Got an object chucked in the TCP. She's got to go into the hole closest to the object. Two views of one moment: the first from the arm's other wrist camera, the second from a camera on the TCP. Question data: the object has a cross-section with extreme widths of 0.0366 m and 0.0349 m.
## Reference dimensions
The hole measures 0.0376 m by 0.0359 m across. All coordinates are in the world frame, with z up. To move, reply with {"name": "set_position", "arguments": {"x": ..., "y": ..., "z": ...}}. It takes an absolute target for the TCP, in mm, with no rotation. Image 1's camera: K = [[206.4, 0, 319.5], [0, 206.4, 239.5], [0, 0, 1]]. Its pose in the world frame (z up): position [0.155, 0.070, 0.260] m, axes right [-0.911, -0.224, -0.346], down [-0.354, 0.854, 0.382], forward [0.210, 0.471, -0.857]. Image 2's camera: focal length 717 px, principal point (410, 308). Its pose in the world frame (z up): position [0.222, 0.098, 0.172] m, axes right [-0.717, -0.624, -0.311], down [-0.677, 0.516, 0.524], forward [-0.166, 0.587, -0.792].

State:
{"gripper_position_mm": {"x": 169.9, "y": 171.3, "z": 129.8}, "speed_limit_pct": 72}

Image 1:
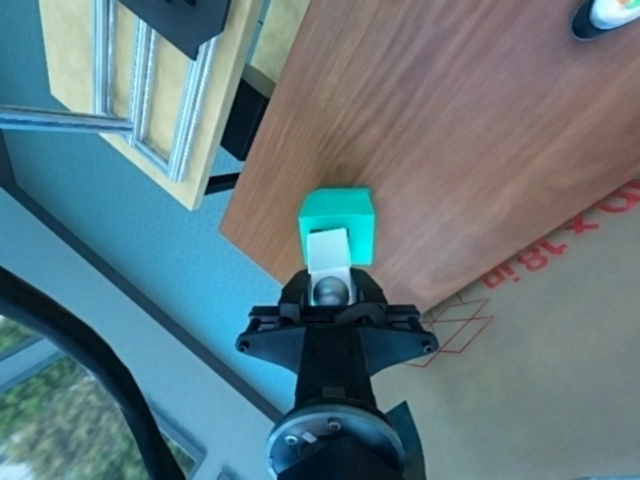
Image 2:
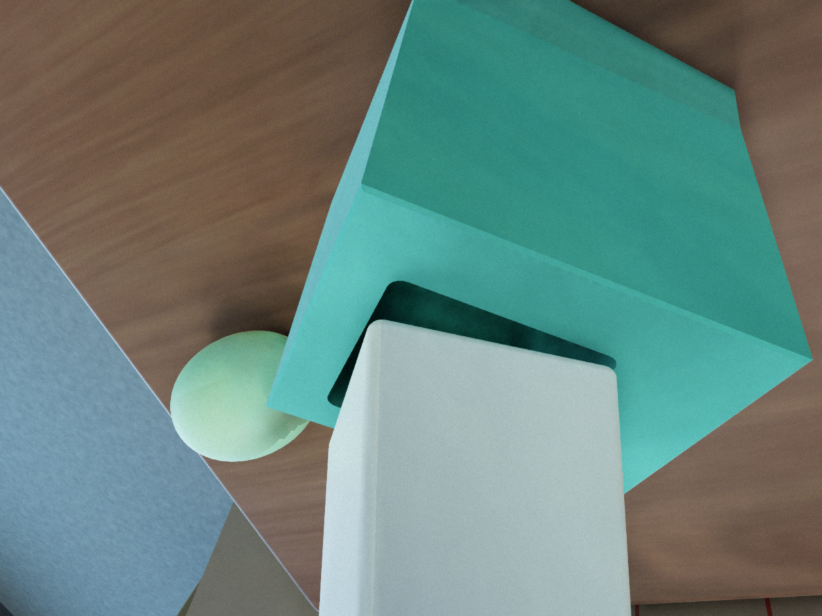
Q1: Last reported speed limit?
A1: 72%
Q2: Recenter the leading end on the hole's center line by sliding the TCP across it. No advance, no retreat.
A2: {"name": "set_position", "arguments": {"x": 169.0, "y": 173.1, "z": 129.4}}
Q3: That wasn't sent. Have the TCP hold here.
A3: {"name": "set_position", "arguments": {"x": 169.9, "y": 171.3, "z": 129.8}}
